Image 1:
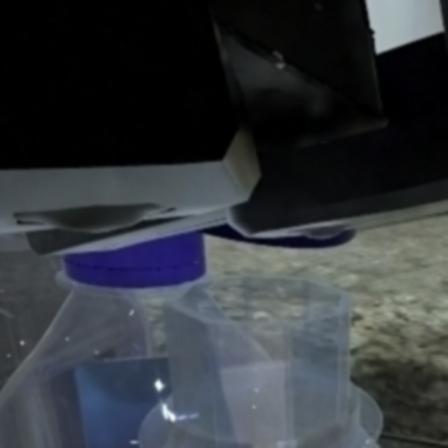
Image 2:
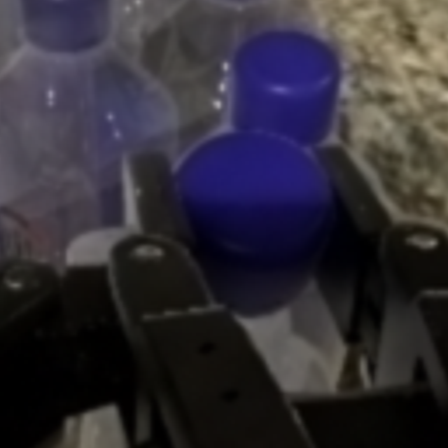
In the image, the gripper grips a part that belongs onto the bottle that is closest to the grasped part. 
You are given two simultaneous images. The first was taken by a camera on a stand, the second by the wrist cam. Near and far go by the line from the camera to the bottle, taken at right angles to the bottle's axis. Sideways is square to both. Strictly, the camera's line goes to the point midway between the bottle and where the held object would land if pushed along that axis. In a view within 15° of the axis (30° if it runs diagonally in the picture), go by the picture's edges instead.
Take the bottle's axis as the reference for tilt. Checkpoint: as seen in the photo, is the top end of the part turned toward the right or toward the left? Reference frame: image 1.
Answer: right

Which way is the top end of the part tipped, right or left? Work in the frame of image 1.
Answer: It's tipped right.

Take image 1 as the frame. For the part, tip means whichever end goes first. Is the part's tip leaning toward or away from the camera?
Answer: It's leaning away from the camera.

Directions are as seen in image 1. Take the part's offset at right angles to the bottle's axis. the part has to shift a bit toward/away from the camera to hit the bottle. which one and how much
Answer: toward, 4.9 mm

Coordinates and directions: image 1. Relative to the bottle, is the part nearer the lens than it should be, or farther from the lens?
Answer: Farther

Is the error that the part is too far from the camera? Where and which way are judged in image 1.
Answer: Yes

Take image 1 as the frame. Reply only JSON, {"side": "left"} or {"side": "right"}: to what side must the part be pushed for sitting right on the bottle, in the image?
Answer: {"side": "right"}

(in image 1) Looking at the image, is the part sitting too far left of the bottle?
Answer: Yes
